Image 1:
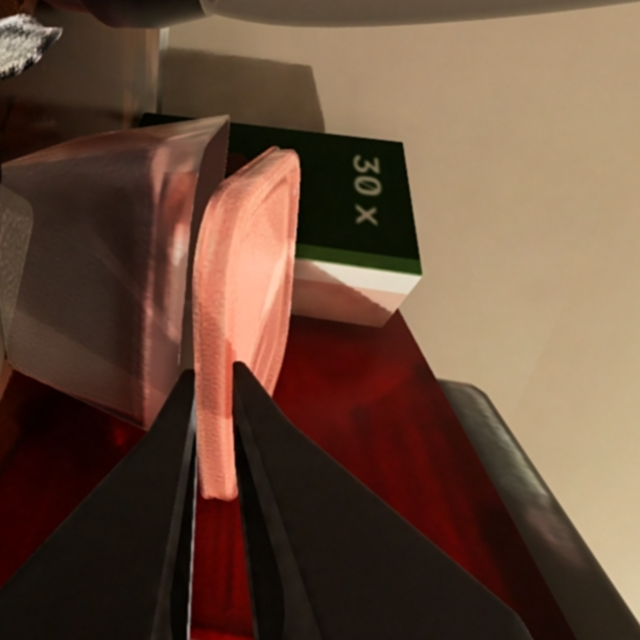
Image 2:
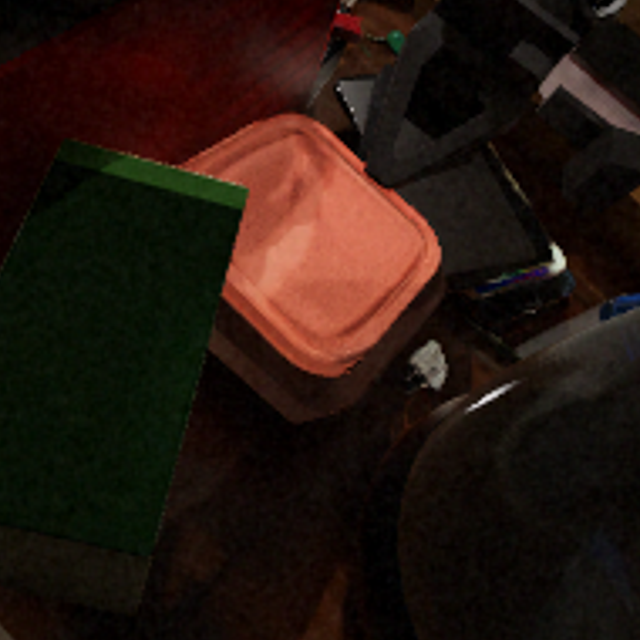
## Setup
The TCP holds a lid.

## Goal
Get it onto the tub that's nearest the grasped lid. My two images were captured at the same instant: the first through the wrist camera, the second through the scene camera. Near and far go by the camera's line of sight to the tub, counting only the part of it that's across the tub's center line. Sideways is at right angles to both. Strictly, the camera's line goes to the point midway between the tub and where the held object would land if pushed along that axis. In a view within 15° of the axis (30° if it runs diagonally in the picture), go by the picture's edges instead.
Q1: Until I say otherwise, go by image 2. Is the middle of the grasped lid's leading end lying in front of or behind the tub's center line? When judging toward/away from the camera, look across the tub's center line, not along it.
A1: Behind
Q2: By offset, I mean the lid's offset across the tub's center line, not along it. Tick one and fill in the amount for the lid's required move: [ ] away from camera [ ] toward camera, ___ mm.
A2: Toward camera, 6.1 mm
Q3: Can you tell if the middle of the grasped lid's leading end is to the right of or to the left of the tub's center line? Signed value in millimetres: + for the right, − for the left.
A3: -12.3
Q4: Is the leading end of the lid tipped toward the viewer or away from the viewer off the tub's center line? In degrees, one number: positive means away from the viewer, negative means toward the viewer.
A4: -10
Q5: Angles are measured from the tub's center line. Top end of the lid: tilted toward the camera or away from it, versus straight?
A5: Away
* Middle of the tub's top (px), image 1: (205, 264)
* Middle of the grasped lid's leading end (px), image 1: (247, 306)
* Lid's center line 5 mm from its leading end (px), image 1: (260, 307)
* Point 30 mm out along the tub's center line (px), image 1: (287, 275)
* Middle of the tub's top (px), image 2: (316, 276)
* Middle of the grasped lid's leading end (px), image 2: (304, 233)
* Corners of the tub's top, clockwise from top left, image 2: (153, 275), (302, 152), (462, 277), (333, 434)
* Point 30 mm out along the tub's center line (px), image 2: (334, 240)
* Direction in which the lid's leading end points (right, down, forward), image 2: [-0.42, 0.55, 0.72]
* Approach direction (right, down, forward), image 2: [-0.21, 0.51, 0.83]
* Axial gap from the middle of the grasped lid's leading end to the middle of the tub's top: 17.6 mm
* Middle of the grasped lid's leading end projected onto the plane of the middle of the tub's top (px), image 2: (295, 254)
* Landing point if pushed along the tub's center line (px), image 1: (201, 299)
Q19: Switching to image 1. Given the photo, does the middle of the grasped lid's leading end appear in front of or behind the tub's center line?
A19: Behind
